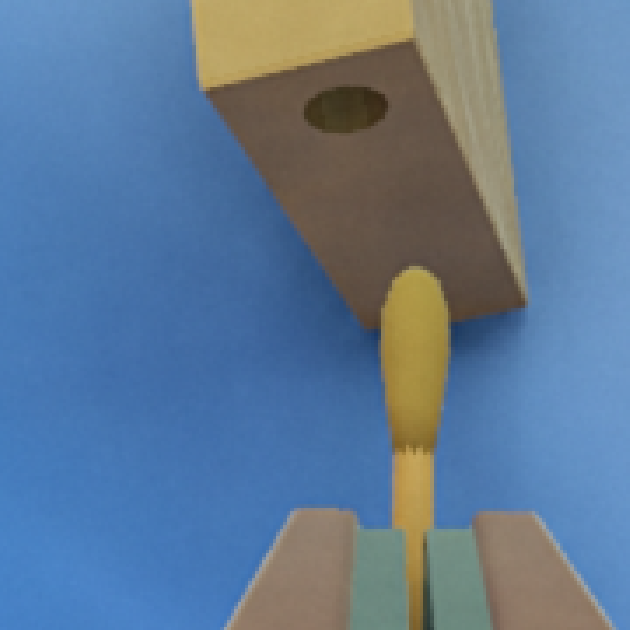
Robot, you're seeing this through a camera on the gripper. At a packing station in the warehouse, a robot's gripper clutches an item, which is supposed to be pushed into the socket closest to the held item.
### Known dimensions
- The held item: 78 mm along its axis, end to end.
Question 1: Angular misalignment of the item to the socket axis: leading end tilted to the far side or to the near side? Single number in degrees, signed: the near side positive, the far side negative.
0

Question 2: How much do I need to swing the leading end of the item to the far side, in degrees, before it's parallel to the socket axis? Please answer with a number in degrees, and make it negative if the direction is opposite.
0

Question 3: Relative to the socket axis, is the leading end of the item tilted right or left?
Right

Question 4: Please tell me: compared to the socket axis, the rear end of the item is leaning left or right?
Left

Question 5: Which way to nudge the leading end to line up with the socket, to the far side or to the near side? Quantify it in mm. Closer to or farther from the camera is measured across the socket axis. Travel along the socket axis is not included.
Far side, 1.4 mm

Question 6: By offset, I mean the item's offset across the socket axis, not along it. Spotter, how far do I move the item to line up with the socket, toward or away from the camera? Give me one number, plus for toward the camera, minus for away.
-1.4 mm

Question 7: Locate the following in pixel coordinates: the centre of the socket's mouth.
(346, 110)

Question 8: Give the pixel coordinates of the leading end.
(416, 271)

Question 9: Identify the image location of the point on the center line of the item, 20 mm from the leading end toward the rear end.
(412, 549)

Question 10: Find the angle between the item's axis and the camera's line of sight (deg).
65°

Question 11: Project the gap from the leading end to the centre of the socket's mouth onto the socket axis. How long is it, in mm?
13.5 mm

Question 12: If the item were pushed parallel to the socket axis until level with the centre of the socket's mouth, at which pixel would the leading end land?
(396, 93)

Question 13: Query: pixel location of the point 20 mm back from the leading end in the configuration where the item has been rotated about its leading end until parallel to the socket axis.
(447, 547)

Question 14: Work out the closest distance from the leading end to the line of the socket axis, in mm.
3.9 mm
